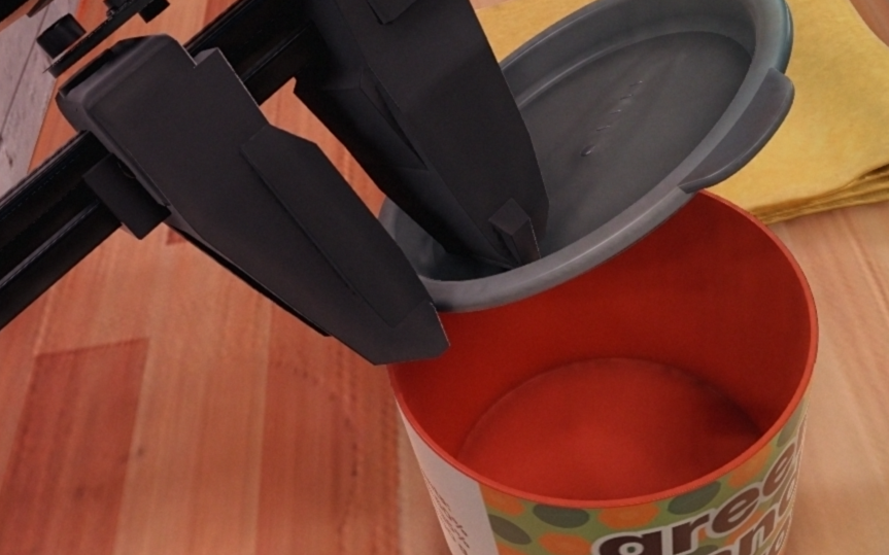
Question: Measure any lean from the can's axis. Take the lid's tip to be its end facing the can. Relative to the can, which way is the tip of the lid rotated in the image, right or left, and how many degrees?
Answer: Right, 26 degrees
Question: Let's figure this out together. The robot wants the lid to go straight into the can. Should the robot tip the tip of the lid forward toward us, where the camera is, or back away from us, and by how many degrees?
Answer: Back away from us, 11 degrees.
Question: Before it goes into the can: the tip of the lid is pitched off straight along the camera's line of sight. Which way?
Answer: Toward the lens
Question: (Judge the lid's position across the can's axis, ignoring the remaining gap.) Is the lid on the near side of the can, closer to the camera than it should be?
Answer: No
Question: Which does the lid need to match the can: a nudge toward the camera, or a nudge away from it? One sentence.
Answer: It needs a nudge toward the camera.
